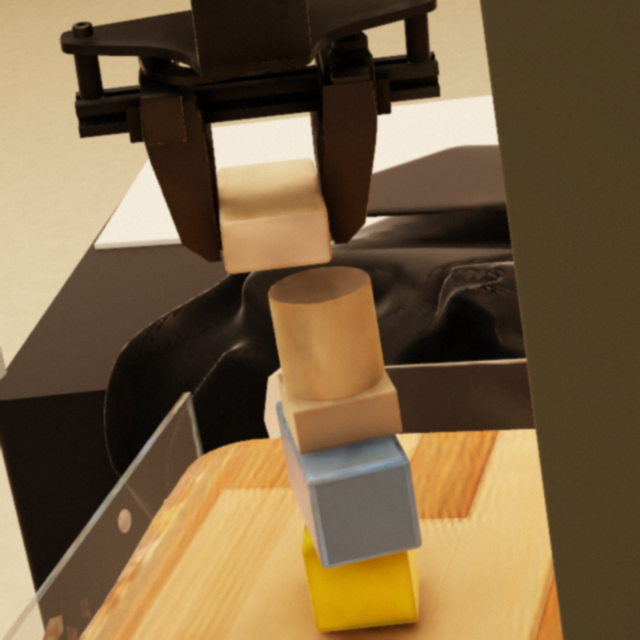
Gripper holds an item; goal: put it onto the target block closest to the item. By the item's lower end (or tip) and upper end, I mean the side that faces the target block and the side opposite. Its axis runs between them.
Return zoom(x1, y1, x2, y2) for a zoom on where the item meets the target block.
zoom(140, 100, 420, 380)
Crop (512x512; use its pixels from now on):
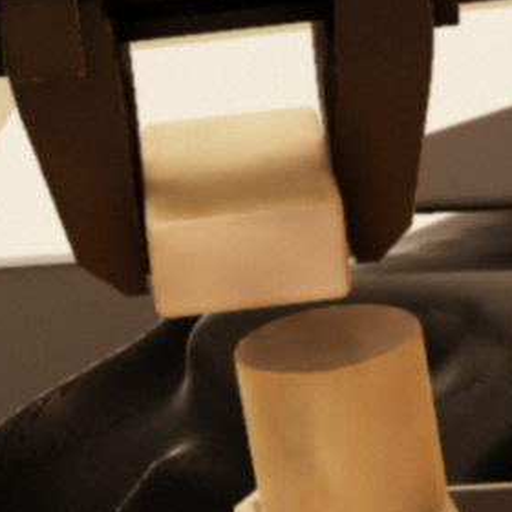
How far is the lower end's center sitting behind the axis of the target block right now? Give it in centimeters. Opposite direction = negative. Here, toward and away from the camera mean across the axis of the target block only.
+0.98
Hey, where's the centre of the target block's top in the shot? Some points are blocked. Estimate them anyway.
(327, 337)
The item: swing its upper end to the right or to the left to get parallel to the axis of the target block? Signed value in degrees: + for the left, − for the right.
+3
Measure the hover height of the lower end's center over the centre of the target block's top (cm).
1.21 cm
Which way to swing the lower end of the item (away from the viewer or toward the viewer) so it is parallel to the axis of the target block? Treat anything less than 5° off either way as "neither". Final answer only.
neither
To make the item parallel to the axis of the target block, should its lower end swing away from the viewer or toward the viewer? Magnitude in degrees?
away, 3°
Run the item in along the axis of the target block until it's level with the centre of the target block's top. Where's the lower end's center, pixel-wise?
(258, 327)
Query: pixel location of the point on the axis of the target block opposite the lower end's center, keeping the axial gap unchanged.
(314, 264)
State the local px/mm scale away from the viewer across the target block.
2.2
